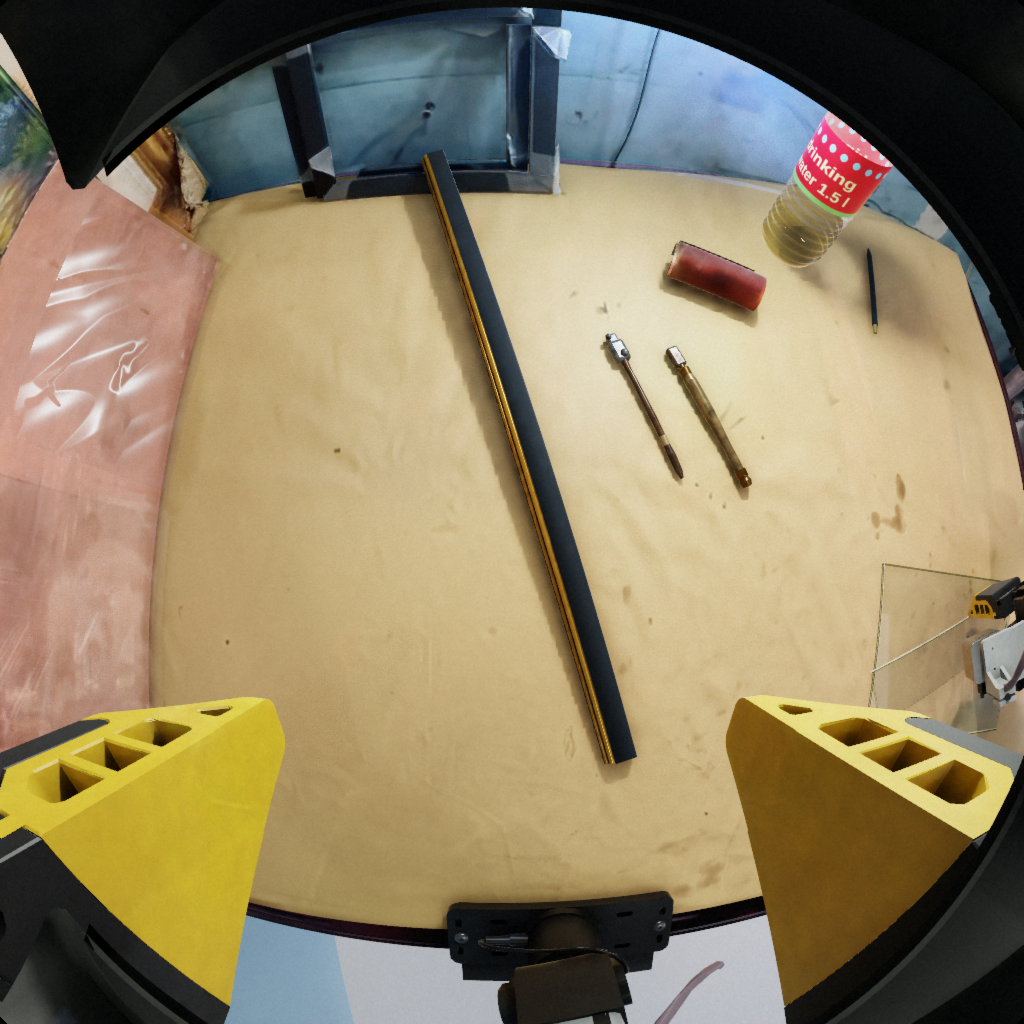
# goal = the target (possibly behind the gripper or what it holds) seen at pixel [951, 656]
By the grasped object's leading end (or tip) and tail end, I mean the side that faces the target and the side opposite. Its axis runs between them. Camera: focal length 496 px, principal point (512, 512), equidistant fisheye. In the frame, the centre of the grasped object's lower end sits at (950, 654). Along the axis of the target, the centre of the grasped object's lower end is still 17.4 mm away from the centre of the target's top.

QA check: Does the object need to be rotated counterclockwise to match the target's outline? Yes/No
No
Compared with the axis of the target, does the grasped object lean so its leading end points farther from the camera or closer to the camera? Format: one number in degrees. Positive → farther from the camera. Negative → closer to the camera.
-2.2
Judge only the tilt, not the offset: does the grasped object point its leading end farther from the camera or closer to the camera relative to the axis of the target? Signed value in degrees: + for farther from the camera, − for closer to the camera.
-2.2
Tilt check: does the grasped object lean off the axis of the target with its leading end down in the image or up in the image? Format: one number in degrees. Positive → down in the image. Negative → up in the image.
+3.1
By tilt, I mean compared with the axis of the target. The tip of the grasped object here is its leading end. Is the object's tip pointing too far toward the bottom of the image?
Yes
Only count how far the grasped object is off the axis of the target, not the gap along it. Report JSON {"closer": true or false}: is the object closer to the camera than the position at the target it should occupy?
{"closer": true}
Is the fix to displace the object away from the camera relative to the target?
Yes
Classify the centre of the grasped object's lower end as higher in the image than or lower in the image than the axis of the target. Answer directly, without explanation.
higher
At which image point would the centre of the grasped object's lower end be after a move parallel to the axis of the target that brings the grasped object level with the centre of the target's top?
(939, 653)
